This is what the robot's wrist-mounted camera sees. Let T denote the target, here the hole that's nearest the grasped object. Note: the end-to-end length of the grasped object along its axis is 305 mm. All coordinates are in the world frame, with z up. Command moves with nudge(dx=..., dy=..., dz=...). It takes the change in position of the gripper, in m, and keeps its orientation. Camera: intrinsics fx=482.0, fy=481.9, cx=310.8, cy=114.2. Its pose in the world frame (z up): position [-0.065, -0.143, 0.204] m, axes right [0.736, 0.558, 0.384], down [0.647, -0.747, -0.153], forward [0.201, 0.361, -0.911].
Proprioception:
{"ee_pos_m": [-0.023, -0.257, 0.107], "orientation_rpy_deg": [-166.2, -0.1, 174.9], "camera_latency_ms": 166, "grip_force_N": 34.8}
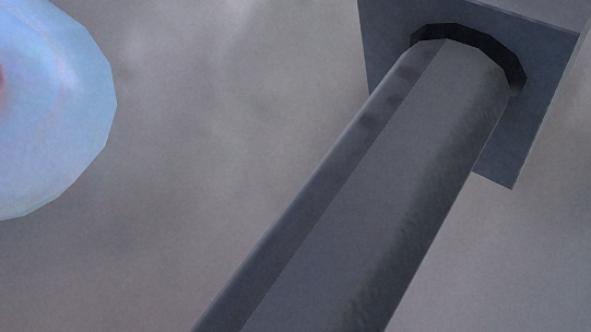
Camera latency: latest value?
166 ms

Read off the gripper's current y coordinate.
-0.257 m

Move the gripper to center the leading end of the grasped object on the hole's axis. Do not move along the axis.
nudge(dx=-0.001, dy=0.000, dz=0.003)
